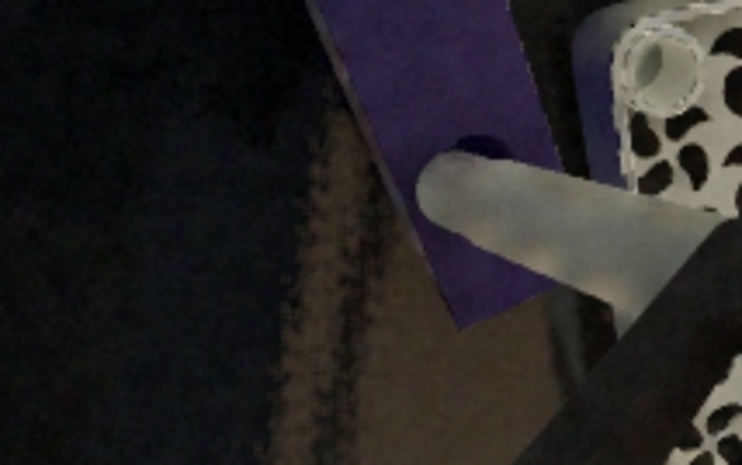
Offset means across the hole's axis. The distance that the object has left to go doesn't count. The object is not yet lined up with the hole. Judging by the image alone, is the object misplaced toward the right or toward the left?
Toward the left
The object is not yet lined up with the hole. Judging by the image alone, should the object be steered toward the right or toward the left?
Toward the right
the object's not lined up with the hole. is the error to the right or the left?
to the left
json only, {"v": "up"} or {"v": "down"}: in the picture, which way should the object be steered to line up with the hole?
{"v": "down"}
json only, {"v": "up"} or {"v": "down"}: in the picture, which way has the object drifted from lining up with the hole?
{"v": "up"}
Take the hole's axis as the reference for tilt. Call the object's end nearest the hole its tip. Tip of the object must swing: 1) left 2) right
2
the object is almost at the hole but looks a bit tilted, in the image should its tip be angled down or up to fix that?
its tip should be angled up.
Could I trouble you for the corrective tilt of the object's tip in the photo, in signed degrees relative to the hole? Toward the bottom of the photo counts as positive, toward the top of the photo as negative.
-10°
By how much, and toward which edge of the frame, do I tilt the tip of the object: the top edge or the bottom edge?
10° toward the top edge
